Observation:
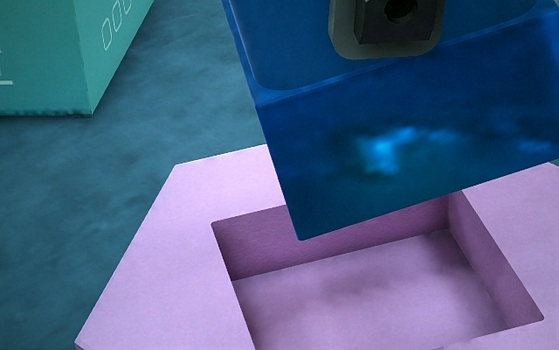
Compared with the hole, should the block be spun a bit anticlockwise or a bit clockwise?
anticlockwise

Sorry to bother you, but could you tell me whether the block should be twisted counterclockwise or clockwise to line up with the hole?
Counterclockwise

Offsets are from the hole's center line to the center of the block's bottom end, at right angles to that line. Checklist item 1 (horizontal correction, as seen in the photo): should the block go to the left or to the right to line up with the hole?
Left

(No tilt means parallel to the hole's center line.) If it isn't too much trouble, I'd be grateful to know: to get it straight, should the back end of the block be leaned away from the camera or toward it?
Away

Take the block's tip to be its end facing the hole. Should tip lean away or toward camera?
toward

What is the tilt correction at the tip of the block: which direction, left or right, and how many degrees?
Left, 8°

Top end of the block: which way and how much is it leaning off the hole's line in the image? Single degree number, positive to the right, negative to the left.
-8°

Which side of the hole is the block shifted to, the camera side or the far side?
The camera side, 4.3 mm.

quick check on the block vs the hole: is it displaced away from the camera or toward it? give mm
toward the camera, 4.3 mm

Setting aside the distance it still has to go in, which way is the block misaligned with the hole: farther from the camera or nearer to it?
Nearer
